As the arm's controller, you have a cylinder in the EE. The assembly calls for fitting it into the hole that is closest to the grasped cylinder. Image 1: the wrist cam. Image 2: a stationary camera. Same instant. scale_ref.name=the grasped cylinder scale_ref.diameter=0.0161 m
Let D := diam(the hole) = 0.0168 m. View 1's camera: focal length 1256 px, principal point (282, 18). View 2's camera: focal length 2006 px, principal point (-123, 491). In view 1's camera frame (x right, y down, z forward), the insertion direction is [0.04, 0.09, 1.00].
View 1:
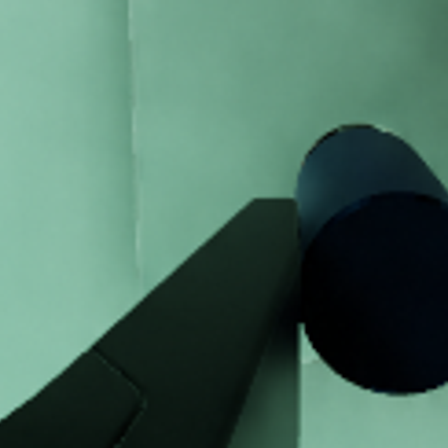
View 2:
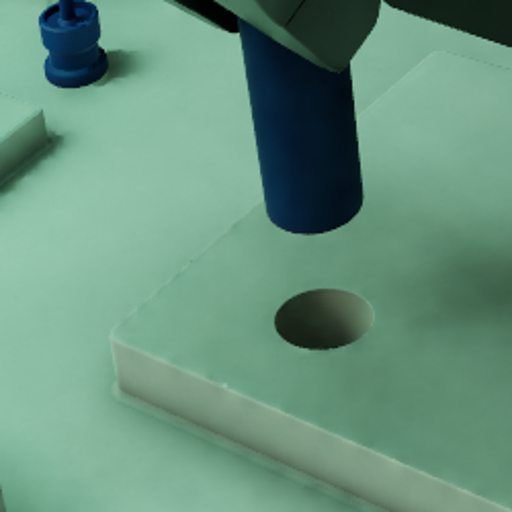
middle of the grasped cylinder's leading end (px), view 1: (363, 195)
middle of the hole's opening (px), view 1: (361, 185)
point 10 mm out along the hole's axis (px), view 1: (362, 188)
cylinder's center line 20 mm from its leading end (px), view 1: (375, 227)
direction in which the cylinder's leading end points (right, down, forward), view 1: [0.01, -0.02, 1.00]
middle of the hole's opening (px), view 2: (323, 318)
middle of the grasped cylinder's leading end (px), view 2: (314, 203)
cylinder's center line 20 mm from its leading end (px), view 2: (303, 111)
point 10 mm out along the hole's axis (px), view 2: (320, 273)
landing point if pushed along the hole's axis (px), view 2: (322, 318)
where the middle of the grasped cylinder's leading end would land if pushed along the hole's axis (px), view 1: (359, 185)
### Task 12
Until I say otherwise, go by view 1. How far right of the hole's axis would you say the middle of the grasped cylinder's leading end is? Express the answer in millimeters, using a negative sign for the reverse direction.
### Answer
-0.2
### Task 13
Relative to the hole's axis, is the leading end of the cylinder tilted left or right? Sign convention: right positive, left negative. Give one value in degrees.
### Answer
-2
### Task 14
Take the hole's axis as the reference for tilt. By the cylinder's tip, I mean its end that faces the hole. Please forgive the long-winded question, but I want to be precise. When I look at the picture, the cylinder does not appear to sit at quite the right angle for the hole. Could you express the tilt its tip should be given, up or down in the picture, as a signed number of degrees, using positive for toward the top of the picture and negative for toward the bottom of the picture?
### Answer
-6°
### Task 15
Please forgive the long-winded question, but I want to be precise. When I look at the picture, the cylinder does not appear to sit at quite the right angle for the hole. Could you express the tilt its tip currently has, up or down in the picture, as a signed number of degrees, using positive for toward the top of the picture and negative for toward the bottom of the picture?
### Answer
+6°
